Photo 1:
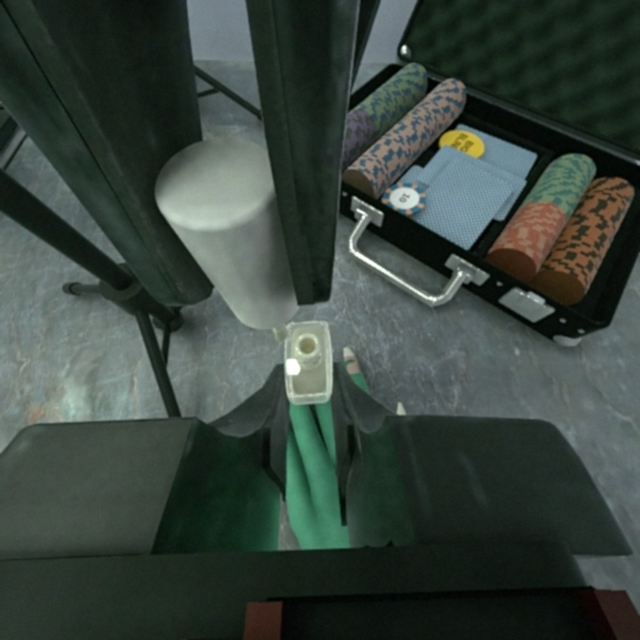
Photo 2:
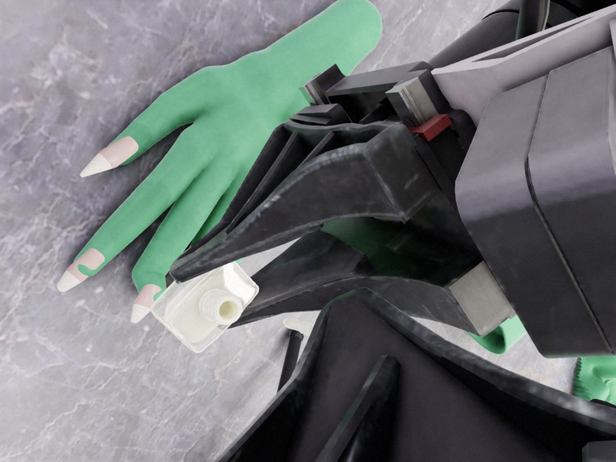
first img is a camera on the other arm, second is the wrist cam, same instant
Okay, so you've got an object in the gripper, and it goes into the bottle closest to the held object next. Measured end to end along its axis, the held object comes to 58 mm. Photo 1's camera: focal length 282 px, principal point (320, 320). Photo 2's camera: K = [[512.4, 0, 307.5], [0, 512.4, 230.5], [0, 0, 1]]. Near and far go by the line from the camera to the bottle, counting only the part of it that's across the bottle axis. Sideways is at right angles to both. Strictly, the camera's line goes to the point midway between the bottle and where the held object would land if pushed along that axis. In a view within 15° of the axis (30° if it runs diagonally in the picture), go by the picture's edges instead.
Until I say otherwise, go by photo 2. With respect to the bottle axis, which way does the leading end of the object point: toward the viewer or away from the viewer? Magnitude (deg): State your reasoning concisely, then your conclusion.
If it were straight, the object would be seen about 30° from end-on
It's seen about 31° from end-on
Its rear end leans 31 - 30 = 1° away from the viewer, so its leading end points toward the viewer
=> 1° toward

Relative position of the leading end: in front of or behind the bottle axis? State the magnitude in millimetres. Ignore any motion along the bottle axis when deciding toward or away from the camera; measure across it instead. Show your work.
Photo 2: leading end at (286, 321), bottle at (228, 309)
Photo 1: leading end at (283, 338), bottle at (307, 345)
Let g be the gap along the axis, d the offset away from photo 2's camera, and s the offset downward in photo 2
s ≈ -2.1 mm
In photo 2 it looks 18.7 mm out along the axis: 0.4 g + 0.92 d + 0.01 s = 18.7
In photo 1 it looks 3.1 mm out along the axis: 0.31 g - 0.38 d + 0.87 s = 3.1
Solving: g = 26.6 mm, d = 8.8 mm
=> 8.8 mm behind
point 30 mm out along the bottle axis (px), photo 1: (304, 315)
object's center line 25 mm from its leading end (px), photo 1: (268, 301)
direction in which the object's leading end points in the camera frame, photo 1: [0.02, 0.39, 0.92]
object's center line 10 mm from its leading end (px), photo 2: (302, 327)
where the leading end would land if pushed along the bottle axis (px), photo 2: (251, 310)
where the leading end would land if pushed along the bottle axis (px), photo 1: (291, 360)
